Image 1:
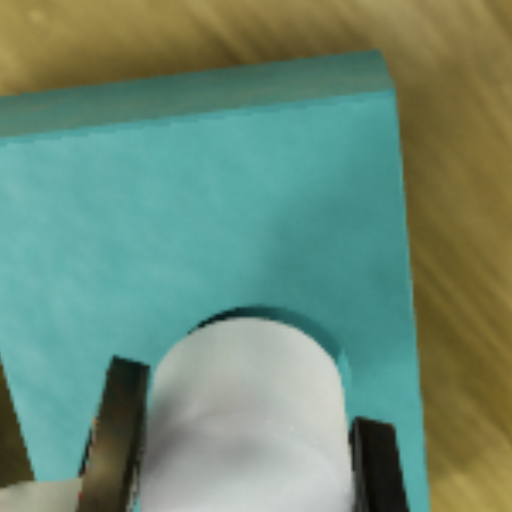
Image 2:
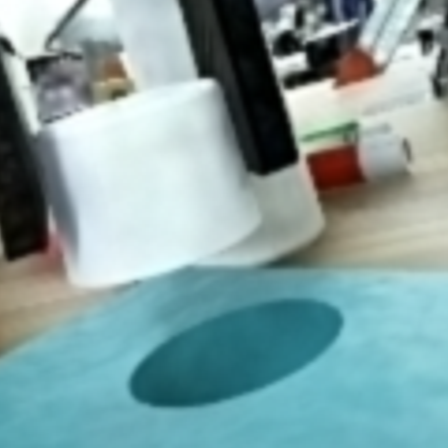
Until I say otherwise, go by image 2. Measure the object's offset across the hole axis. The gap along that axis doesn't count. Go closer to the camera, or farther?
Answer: Closer.

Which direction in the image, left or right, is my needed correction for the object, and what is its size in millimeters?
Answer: Right, 6.4 mm

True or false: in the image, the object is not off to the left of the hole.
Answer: False

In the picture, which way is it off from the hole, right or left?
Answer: left
